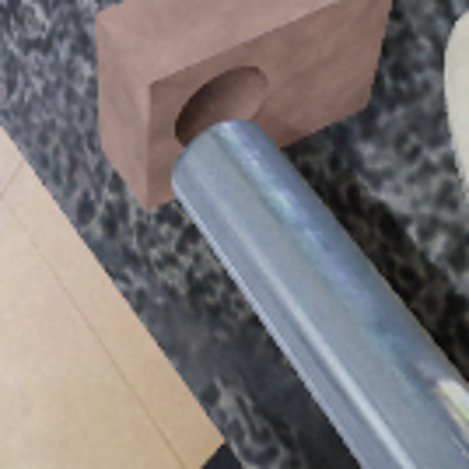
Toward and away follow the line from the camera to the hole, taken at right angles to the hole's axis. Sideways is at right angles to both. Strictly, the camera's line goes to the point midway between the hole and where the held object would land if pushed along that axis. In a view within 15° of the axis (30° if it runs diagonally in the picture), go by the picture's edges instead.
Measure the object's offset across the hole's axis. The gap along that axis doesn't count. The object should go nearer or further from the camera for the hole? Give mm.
Further, 13 mm.

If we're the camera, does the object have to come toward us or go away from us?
away from us

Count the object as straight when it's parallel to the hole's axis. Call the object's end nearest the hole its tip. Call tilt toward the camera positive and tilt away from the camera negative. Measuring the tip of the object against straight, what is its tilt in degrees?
-8.3°

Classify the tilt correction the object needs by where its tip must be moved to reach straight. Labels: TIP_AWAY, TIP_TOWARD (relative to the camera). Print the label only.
TIP_TOWARD

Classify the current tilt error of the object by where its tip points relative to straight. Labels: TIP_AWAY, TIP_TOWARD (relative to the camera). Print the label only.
TIP_AWAY

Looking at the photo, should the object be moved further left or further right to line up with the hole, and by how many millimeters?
Further right, 8 mm
